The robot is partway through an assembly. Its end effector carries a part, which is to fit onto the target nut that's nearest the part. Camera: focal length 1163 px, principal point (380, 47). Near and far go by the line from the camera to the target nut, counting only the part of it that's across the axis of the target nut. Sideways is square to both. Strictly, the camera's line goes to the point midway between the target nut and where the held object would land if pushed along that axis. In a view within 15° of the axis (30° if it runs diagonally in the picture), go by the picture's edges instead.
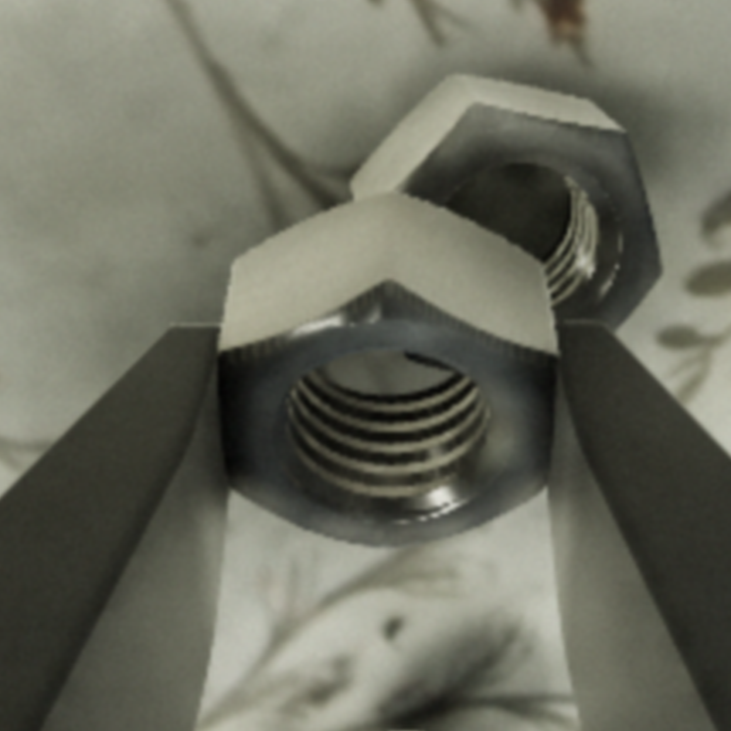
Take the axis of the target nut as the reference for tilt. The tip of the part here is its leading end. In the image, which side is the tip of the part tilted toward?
Right
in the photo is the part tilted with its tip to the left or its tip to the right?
right
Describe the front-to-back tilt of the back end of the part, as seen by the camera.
Leaning away from the camera
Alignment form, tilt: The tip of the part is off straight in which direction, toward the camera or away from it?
The tip is off straight by 12° toward the camera.
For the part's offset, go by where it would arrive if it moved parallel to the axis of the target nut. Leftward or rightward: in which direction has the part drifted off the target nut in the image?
Leftward
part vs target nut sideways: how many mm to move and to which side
12 mm, right
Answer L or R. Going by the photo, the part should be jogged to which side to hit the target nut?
R
